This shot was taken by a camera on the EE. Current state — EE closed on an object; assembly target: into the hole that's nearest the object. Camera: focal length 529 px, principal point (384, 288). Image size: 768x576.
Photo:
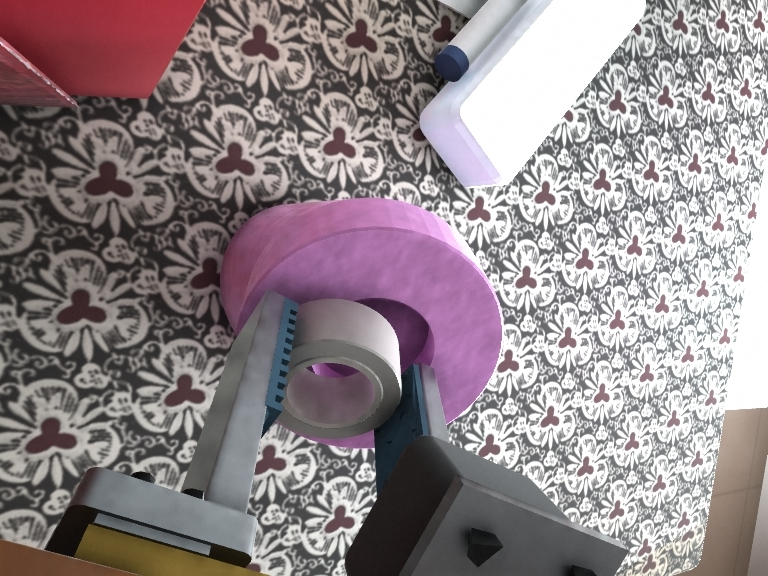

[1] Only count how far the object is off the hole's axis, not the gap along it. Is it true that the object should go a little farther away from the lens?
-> Yes
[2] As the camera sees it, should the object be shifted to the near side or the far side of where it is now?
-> the far side
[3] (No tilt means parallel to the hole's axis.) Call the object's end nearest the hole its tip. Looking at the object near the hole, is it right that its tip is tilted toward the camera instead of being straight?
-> Yes
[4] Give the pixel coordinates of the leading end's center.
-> (334, 349)
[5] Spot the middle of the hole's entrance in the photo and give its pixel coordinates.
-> (372, 352)
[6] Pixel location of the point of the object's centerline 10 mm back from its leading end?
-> (332, 372)
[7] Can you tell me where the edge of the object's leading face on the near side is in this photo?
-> (328, 297)
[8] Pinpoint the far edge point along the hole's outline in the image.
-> (375, 400)
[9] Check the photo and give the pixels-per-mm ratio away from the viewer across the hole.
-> 2.5
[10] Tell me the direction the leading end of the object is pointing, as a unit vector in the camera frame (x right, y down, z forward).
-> [-0.02, -0.58, 0.81]
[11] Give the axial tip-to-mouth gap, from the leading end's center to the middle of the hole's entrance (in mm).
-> 4.2 mm
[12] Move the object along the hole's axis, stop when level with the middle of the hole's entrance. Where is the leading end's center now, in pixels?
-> (334, 341)
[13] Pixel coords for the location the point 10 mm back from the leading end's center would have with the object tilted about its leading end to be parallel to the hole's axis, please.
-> (334, 369)
